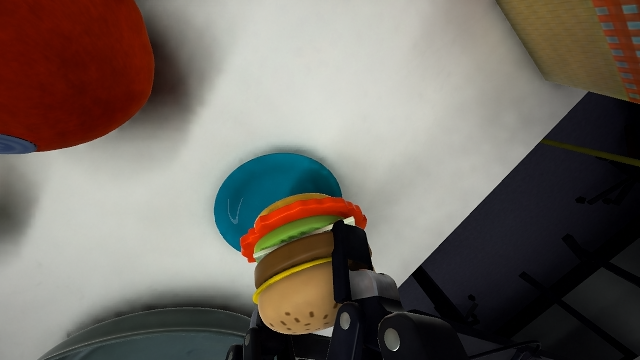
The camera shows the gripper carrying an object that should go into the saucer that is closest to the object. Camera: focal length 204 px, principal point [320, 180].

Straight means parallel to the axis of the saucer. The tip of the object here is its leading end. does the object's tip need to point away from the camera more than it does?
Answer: yes
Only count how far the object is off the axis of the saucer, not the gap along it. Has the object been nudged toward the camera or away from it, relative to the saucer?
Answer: Toward it
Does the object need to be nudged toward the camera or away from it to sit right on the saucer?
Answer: Away from it
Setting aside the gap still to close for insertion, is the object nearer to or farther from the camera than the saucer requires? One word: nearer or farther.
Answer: nearer
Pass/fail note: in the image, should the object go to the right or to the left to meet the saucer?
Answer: To the left
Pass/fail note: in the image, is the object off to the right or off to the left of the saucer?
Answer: Off to the right
